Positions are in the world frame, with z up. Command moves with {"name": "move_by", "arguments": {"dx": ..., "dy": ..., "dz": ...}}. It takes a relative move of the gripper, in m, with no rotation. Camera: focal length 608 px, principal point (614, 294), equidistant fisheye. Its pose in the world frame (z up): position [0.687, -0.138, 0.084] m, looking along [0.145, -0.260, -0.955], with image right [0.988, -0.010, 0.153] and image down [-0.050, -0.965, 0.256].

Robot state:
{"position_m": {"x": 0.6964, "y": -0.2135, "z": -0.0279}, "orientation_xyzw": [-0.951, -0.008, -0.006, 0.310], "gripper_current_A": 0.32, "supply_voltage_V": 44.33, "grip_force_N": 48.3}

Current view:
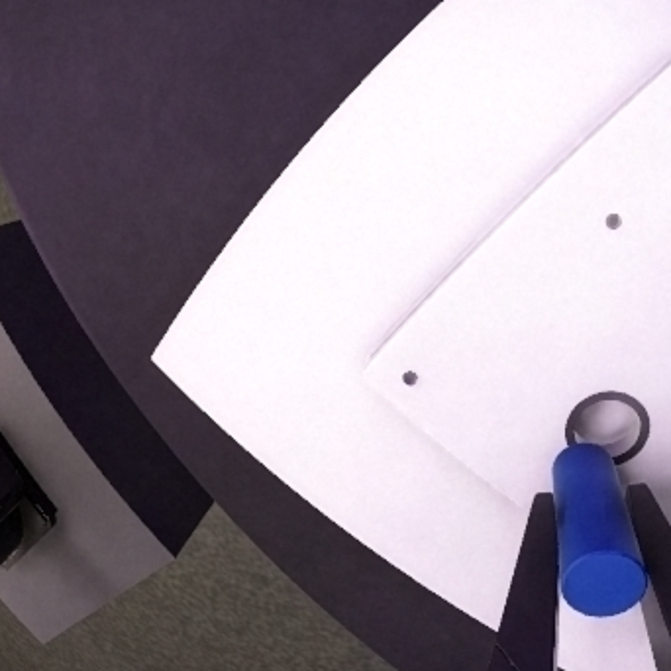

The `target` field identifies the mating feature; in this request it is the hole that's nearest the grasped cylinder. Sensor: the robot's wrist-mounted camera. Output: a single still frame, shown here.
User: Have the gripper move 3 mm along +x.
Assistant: {"name": "move_by", "arguments": {"dx": 0.0030, "dy": 0.0000, "dz": 0.0000}}
